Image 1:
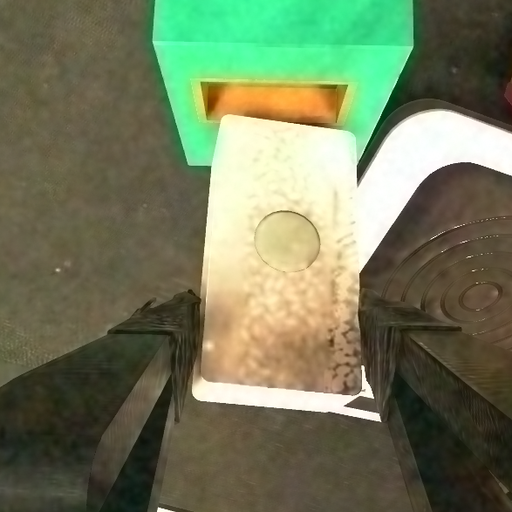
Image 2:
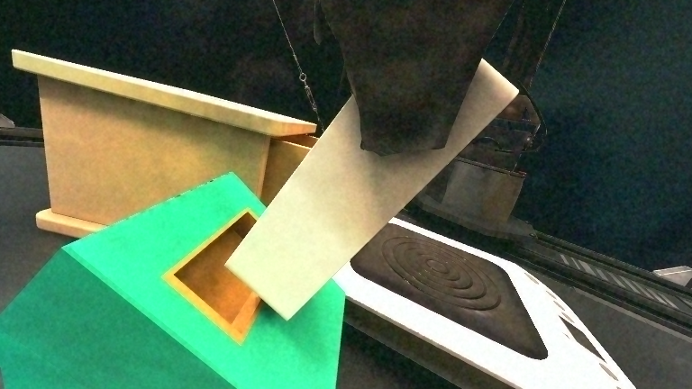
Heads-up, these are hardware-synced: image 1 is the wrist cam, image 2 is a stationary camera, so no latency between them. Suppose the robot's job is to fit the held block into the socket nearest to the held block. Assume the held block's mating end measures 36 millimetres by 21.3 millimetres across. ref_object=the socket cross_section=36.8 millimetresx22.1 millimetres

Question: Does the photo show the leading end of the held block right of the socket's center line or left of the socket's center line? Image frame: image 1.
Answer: right
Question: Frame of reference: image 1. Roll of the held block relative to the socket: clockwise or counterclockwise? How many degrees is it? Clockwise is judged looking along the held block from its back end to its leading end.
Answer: clockwise, 10 deg
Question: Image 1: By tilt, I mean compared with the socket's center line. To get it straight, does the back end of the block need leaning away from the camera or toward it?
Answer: Away from the camera
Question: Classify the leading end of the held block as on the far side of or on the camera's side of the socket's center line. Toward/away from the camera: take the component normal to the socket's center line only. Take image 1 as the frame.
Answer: far side
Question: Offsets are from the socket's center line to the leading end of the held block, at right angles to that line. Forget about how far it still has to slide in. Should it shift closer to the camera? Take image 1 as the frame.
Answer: Yes
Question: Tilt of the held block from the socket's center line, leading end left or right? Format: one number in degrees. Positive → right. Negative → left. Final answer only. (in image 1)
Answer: 1
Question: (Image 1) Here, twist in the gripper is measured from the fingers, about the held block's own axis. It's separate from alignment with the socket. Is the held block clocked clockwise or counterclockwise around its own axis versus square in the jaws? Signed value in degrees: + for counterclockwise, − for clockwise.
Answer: -9
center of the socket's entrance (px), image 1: (272, 103)
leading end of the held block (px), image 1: (281, 145)
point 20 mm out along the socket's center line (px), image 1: (270, 175)
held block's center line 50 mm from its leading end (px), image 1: (274, 315)
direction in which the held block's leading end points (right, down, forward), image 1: [0.06, -0.92, 0.39]
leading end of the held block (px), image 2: (285, 261)
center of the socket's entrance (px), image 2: (245, 260)
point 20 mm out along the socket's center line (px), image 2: (290, 226)
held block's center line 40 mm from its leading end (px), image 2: (365, 170)
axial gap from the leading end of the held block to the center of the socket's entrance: 8.1 mm
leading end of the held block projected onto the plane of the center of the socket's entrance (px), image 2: (267, 273)
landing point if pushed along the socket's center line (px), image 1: (281, 118)
